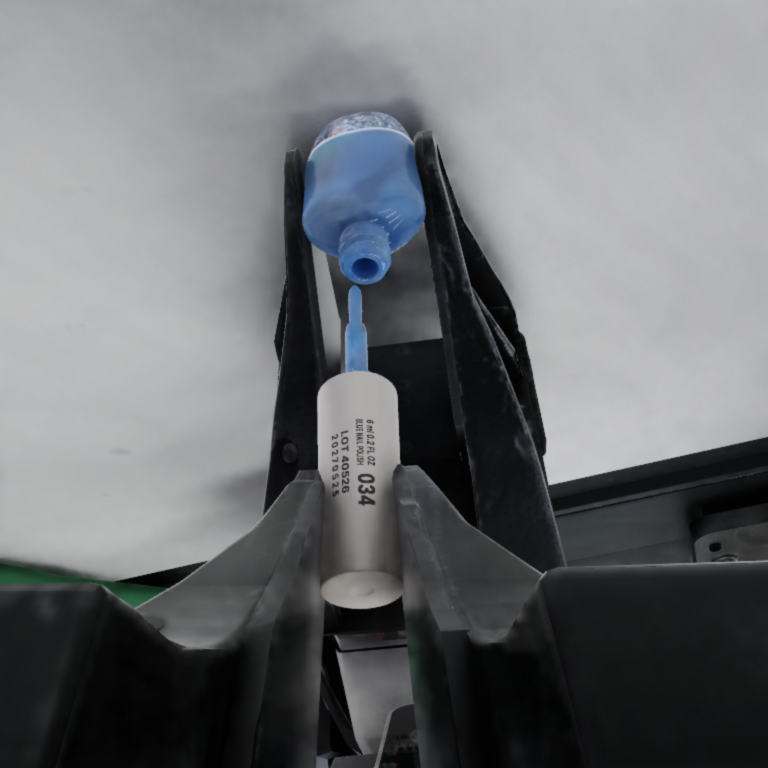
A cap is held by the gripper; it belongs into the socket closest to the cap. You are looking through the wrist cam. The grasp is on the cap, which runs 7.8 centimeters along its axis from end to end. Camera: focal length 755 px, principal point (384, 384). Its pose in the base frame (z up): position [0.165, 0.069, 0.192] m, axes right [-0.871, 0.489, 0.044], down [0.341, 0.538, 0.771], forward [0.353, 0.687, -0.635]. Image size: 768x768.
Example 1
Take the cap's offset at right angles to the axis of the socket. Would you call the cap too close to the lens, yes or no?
No
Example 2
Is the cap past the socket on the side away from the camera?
Yes
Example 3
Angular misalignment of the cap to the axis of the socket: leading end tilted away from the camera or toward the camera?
away
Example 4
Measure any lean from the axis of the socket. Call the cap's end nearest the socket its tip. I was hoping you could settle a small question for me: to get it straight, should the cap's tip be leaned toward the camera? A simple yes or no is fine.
Yes
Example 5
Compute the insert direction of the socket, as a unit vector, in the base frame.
[0.00, 0.00, -1.00]
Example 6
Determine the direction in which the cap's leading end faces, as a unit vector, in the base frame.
[0.01, 0.03, -1.00]
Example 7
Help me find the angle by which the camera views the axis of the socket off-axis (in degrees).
42°
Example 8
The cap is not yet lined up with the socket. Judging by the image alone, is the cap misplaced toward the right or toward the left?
Toward the left
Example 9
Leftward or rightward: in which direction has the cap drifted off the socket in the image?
Leftward
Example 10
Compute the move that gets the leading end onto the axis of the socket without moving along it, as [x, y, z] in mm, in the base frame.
[-3.2, -0.4, 0.0]
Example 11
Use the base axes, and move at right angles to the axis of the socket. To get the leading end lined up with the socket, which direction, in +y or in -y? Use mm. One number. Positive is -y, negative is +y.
0.4
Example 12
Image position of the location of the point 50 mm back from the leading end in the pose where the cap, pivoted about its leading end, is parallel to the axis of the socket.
(359, 462)
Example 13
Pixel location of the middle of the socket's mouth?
(365, 268)
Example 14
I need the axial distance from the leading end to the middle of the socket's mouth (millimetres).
4.4 mm
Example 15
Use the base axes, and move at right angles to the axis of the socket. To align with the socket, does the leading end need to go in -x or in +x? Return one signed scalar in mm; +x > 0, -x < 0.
-3.2
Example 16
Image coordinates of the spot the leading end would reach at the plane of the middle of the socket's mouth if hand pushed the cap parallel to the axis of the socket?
(354, 275)
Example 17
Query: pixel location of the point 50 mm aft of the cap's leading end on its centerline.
(358, 458)
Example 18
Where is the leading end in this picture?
(354, 287)
